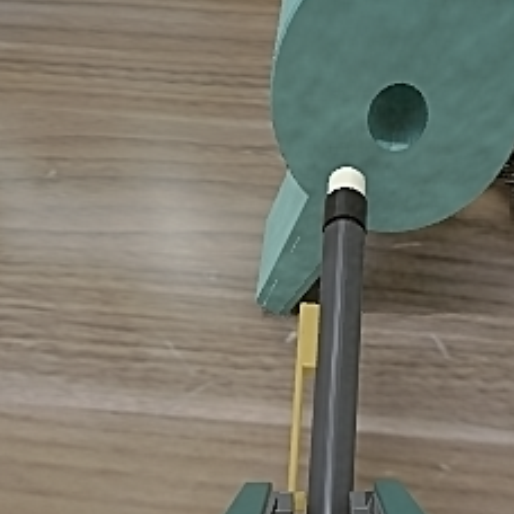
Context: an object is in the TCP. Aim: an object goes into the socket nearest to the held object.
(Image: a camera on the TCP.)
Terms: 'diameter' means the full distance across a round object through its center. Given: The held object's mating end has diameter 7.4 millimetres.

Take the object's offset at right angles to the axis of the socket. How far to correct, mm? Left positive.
-8.2 mm
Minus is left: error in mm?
-8.2 mm
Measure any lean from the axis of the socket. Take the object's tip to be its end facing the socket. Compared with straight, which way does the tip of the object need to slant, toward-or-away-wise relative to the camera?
Away from the camera
